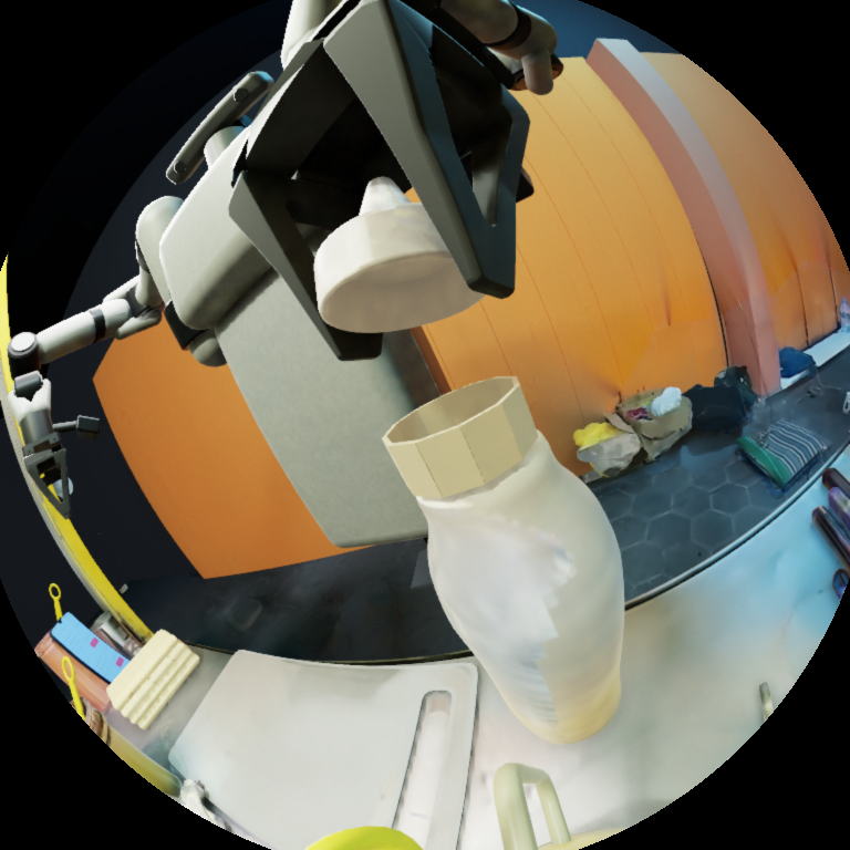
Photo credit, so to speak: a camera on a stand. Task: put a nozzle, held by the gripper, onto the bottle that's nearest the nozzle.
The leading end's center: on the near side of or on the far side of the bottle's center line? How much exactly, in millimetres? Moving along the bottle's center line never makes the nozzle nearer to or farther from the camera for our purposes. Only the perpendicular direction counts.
near side, 0.9 mm

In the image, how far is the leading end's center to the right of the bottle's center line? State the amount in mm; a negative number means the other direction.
1.3

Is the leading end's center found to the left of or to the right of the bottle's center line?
right

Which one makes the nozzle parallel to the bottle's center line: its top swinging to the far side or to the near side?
near side

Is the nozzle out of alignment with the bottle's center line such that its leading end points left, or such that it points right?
left

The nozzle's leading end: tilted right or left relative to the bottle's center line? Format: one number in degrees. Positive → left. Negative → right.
14.9

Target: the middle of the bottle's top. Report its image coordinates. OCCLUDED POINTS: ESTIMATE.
[449, 406]

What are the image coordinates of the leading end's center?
[406, 304]

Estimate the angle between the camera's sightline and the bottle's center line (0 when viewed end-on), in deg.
77.1°

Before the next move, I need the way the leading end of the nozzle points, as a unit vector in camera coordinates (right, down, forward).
[0.16, 0.99, -0.02]

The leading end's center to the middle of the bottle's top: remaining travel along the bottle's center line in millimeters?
28.2 mm

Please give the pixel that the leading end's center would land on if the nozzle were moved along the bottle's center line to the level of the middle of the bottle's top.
[454, 405]
